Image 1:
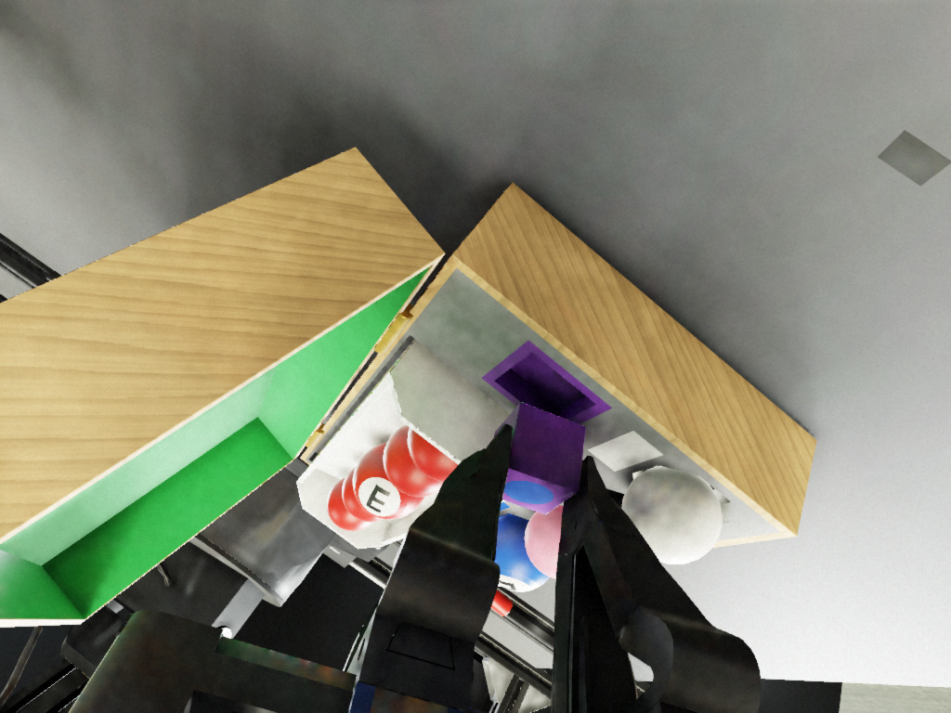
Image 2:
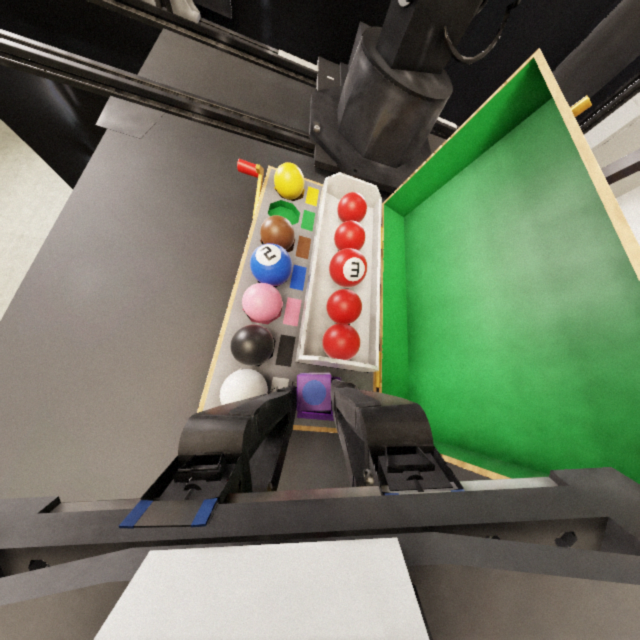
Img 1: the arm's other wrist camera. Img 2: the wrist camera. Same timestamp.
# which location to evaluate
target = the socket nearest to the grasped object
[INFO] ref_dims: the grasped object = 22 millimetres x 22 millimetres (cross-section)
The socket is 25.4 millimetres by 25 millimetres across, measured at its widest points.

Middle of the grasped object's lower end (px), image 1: (539, 428)
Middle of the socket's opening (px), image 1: (543, 392)
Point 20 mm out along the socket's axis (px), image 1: (514, 441)
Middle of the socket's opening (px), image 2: (320, 396)
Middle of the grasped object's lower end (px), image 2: (315, 388)
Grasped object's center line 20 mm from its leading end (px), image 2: (314, 392)
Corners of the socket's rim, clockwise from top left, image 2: (306, 377), (337, 382), (334, 416), (301, 412)
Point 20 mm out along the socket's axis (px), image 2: (327, 399)
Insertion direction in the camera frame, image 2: [-0.26, 0.28, 0.92]
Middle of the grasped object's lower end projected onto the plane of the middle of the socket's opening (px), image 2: (313, 387)
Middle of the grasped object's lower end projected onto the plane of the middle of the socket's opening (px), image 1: (549, 410)

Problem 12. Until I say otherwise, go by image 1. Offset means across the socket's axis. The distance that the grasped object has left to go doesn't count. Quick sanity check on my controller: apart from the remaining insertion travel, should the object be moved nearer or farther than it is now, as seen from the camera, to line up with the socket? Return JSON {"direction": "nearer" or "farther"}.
{"direction": "nearer"}

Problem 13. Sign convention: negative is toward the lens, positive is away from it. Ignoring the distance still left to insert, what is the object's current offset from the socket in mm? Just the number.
7

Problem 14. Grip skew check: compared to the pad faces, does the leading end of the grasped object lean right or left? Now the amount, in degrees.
0 degrees

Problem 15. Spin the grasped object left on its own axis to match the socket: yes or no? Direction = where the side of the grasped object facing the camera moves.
No

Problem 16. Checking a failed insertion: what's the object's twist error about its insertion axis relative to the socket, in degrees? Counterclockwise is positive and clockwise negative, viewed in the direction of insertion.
9°

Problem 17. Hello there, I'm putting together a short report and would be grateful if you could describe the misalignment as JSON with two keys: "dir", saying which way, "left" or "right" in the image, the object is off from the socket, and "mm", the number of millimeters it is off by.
{"dir": "right", "mm": 4}

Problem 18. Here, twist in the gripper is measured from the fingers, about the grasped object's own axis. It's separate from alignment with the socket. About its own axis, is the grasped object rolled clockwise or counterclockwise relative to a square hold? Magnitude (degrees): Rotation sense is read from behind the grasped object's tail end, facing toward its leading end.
Clockwise, 2 degrees

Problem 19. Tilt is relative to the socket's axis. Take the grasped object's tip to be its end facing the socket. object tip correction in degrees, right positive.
16

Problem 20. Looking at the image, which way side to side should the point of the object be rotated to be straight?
Right

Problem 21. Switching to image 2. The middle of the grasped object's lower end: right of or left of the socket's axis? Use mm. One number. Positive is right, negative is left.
-6
